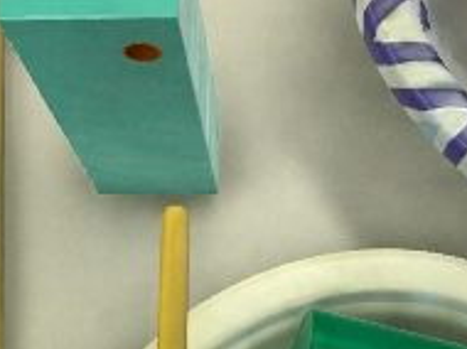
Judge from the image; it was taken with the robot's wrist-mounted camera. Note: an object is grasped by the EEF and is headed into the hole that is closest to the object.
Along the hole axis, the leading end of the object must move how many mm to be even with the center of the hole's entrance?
28.9 mm
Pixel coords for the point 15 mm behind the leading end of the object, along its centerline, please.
x=173, y=297
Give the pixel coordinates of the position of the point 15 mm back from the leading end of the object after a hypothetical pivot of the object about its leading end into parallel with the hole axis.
x=172, y=297
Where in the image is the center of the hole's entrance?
x=142, y=52
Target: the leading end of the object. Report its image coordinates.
x=176, y=208
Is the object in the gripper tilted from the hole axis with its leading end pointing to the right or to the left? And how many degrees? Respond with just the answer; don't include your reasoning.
Left, 0.7°
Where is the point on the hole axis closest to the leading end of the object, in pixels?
x=133, y=211
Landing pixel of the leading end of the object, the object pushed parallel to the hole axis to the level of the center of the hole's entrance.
x=182, y=48
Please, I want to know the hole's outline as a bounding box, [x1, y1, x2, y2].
[124, 44, 159, 60]
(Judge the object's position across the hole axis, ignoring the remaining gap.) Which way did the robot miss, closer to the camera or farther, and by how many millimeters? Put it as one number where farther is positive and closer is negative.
-2.5 mm
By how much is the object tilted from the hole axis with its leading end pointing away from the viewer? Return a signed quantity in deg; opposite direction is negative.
1.0
